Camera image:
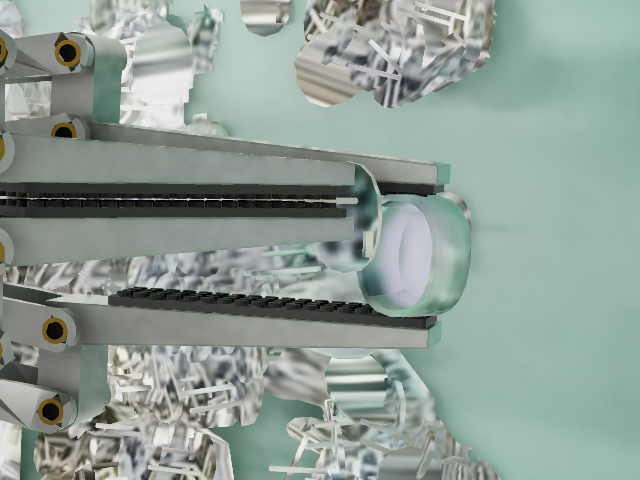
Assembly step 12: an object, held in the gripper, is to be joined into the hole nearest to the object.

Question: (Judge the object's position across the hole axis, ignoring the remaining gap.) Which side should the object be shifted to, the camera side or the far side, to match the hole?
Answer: The camera side, 2.6 mm.

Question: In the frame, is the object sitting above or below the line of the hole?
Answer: Above

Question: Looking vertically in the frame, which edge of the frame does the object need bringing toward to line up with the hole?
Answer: The bottom edge

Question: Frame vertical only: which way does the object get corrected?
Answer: Toward the bottom
